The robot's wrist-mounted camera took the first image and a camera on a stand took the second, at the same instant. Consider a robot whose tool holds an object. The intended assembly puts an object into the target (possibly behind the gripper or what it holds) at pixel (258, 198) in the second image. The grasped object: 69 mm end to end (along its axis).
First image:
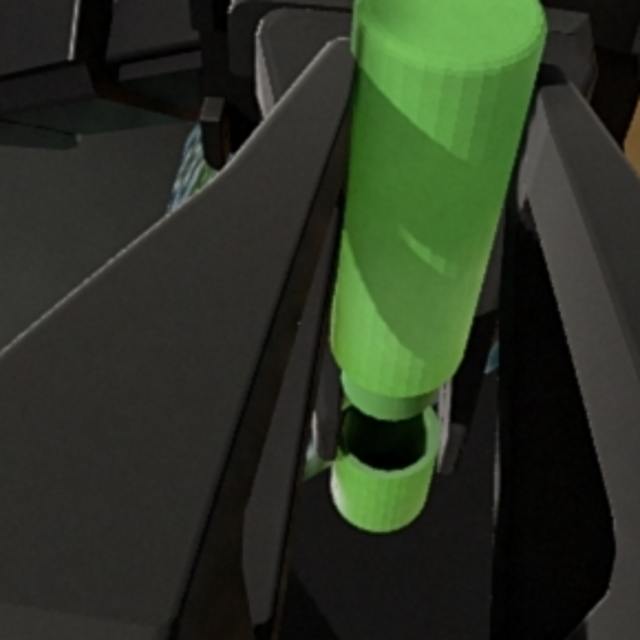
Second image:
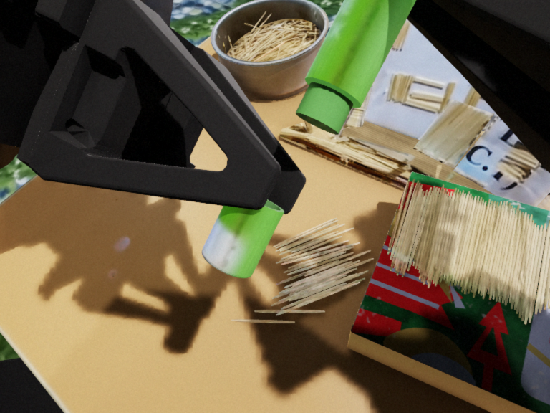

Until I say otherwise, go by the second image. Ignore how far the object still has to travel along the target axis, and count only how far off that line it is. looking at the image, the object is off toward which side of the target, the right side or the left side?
the right side
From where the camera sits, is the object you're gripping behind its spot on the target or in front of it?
In front
